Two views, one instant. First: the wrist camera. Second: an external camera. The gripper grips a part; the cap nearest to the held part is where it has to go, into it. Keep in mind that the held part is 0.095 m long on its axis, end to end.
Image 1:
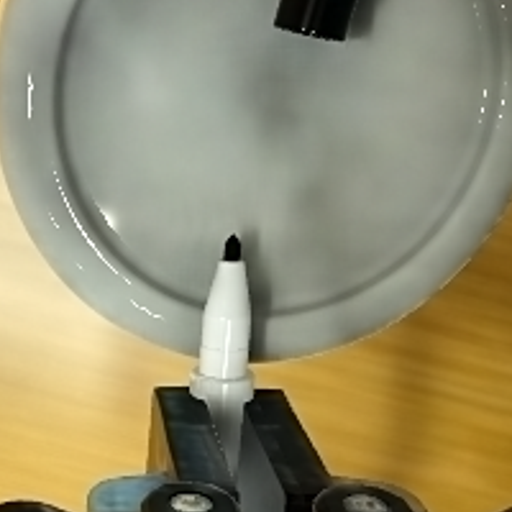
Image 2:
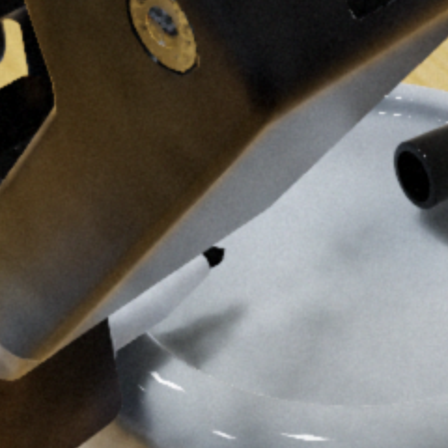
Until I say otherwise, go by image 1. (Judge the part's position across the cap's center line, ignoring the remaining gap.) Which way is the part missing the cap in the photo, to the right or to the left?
It's missing it to the left.

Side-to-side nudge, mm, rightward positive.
2 mm

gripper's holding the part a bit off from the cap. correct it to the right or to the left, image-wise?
to the right

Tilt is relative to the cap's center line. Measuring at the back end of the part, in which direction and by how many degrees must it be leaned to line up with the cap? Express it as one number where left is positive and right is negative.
+11°

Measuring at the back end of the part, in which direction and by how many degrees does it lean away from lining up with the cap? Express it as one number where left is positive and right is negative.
-11°

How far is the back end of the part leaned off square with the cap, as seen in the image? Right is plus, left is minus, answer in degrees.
11°
